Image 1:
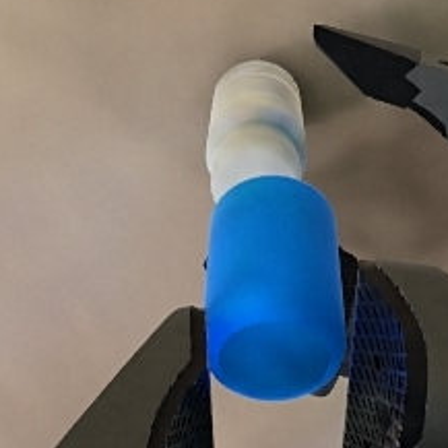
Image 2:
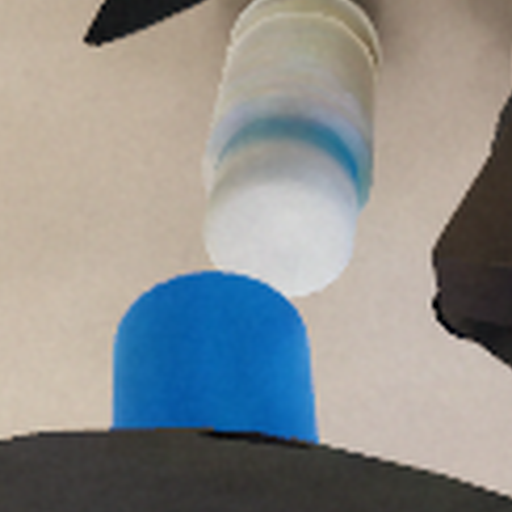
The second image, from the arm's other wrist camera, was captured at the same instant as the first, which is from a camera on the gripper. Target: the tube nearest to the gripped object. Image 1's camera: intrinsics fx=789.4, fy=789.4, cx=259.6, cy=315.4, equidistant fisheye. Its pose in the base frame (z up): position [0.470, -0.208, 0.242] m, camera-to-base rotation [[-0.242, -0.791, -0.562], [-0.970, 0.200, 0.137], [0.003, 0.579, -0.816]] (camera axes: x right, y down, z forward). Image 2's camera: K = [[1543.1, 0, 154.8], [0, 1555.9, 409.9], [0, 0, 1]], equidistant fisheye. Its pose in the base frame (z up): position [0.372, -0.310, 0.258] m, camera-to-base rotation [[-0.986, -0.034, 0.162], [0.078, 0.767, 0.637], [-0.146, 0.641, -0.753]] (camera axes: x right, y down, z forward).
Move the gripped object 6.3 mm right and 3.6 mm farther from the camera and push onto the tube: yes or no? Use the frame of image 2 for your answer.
No. Swing the gripped object's rear end 8 degrees left, pivoting on its leading end. Then make that move, and guide it straight on.
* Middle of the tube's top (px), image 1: [256, 186]
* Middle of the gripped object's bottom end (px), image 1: [272, 226]
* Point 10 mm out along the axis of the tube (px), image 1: [256, 205]
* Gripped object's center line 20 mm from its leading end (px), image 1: [273, 294]
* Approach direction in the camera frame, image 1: [0.00, -0.58, 0.82]
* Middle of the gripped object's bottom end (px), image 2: [211, 348]
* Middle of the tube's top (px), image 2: [277, 239]
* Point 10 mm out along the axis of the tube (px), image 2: [271, 279]
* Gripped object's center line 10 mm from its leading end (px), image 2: [213, 402]
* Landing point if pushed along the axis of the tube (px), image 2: [237, 211]
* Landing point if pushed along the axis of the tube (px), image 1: [270, 160]
